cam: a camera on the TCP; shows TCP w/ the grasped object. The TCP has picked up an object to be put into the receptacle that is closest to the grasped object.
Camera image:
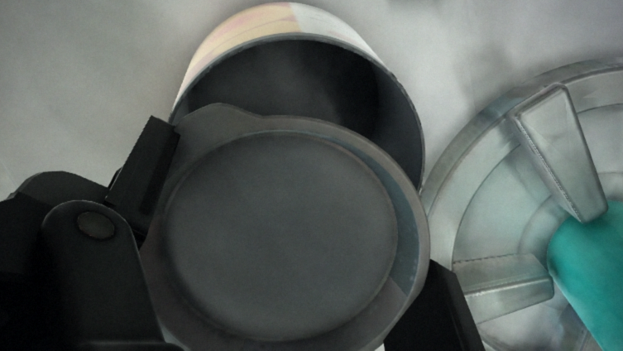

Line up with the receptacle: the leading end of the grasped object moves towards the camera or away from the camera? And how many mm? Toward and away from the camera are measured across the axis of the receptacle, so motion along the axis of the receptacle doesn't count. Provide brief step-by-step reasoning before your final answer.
Leading end at (280, 242), receptacle at (296, 169)
Gap along the axis ≈ 8.1 mm
Pushed straight in, it lands at (278, 226)
Its miss has a component of 53.7 px away from the camera
Scale that way ≈ 3.77 px/mm
Offset = 53.7 / 3.77 = 14.2 mm
Answer: Towards, 14.2 mm
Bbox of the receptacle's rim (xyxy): [165, 40, 420, 279]
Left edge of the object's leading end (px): (157, 257)
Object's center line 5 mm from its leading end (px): (280, 253)
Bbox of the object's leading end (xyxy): [155, 124, 400, 342]
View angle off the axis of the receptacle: 22°
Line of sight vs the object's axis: 29°
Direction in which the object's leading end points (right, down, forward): [-0.08, -0.38, 0.92]
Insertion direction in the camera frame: [-0.09, -0.38, 0.92]
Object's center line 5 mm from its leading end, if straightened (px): (281, 253)
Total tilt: 1°
